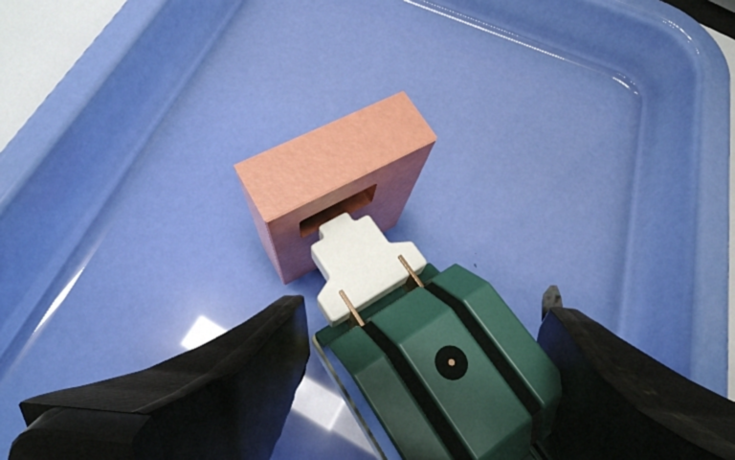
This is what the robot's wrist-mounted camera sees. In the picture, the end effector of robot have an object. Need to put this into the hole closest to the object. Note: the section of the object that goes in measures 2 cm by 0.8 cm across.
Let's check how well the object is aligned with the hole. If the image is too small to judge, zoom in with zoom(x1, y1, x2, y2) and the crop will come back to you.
zoom(200, 80, 560, 440)
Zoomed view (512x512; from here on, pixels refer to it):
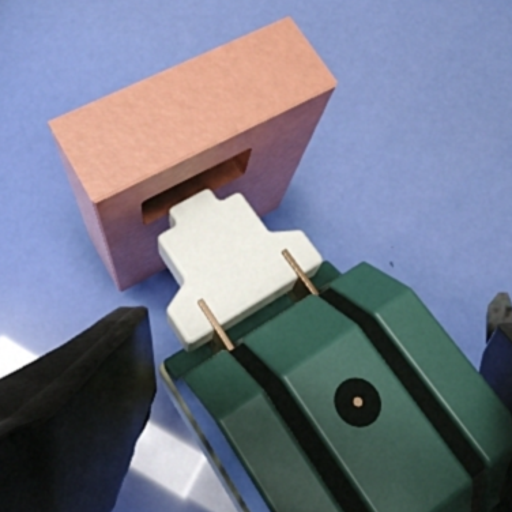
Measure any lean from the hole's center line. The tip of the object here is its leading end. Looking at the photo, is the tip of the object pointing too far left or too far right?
It's pointing too far left.
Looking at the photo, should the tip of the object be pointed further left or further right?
It should be pointed further right.
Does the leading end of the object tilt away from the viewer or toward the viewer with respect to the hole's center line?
Away
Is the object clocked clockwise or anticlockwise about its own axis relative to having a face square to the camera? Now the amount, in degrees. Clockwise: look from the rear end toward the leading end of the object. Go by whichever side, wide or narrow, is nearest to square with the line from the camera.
Clockwise, 15.7 degrees
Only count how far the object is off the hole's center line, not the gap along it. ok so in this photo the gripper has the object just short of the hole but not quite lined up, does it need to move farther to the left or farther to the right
farther to the right
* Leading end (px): (188, 206)
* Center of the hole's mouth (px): (196, 187)
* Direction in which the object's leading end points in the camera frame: [-0.55, -0.77, 0.32]
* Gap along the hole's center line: 2 mm
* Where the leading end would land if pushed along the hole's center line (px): (182, 196)
